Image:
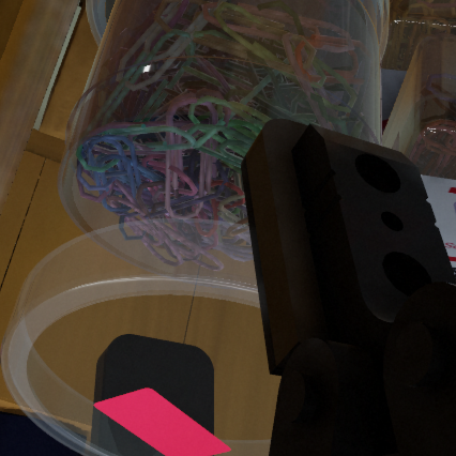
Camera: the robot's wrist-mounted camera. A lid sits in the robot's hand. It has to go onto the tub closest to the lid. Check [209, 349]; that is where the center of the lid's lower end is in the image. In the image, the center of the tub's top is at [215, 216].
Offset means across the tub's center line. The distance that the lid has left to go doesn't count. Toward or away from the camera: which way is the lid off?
Toward the camera

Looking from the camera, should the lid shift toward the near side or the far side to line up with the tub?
Far side

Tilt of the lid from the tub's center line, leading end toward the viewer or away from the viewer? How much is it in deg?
Away, 11°

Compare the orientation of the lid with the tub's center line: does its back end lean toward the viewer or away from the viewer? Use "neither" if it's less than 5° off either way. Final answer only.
Toward

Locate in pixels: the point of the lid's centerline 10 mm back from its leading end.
[200, 405]

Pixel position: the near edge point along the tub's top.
[228, 126]

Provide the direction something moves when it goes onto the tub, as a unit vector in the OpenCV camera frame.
[0.13, -0.86, 0.49]

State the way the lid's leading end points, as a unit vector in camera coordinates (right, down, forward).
[0.11, -0.75, 0.65]

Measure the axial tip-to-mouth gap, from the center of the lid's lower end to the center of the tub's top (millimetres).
28.3 mm

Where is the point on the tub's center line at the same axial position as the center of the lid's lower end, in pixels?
[191, 362]

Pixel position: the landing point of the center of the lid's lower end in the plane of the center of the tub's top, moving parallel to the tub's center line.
[232, 199]
